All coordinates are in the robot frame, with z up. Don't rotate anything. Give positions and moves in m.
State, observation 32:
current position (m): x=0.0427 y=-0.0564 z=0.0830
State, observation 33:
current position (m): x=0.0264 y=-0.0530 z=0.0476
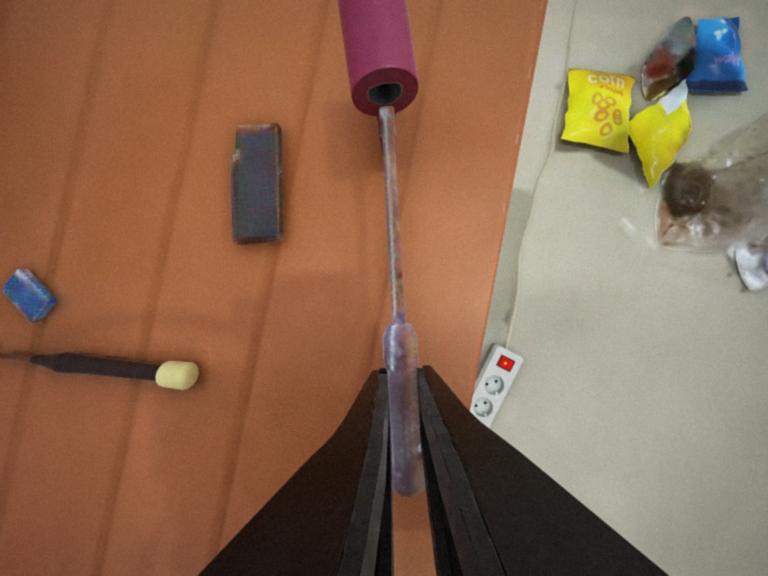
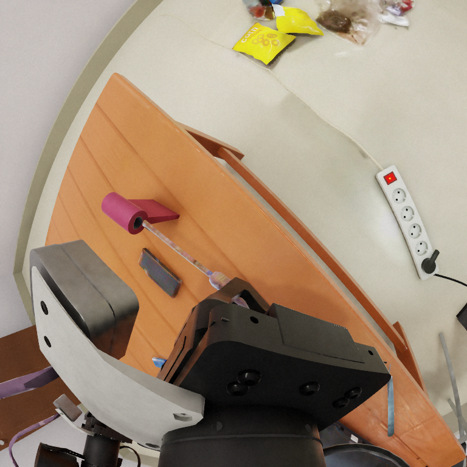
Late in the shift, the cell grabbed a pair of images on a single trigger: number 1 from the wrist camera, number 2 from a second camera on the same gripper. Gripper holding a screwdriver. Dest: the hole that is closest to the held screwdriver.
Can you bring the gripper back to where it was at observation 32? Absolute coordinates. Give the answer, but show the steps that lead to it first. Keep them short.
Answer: Now at x=0.0264 y=-0.0530 z=0.0476
Move by x=0.0163 y=-0.0034 z=0.0354
x: 0.0264 + 0.0163 = 0.0427
y: -0.0530 - 0.0034 = -0.0564
z: 0.0476 + 0.0354 = 0.0830
Final answer: x=0.0427 y=-0.0564 z=0.0830
